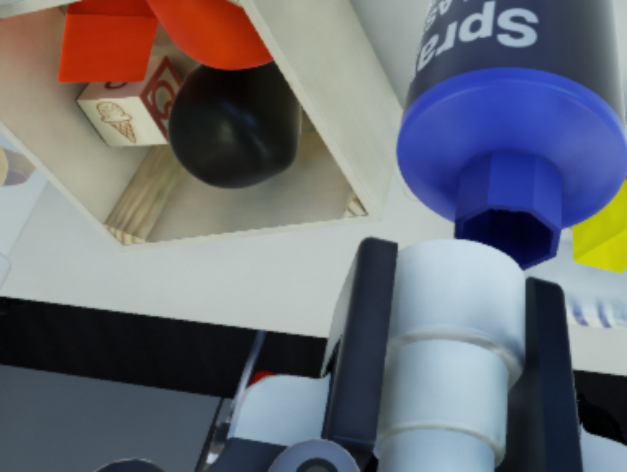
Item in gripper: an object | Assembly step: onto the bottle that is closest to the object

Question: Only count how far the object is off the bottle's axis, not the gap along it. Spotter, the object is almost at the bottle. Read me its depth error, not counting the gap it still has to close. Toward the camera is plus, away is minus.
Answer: -1.7 mm
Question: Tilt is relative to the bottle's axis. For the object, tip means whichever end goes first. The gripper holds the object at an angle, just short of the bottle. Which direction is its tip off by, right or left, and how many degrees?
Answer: Left, 2 degrees
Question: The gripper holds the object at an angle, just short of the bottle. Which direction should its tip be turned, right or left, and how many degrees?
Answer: Right, 2 degrees
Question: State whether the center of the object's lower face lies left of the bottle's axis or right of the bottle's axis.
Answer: Left
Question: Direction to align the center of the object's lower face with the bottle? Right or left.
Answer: Right
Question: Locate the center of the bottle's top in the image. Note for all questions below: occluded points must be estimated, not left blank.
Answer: [506, 239]
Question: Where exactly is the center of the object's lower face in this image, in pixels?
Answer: [453, 281]
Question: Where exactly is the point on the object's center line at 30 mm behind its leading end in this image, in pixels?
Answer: [439, 448]
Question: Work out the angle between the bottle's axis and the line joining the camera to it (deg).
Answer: 54 deg
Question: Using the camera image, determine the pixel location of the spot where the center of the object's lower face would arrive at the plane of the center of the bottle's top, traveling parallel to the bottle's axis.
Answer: [458, 239]
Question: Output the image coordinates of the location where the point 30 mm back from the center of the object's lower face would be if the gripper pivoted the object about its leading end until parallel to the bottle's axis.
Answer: [432, 448]
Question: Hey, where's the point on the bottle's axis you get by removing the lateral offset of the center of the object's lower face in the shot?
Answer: [503, 281]
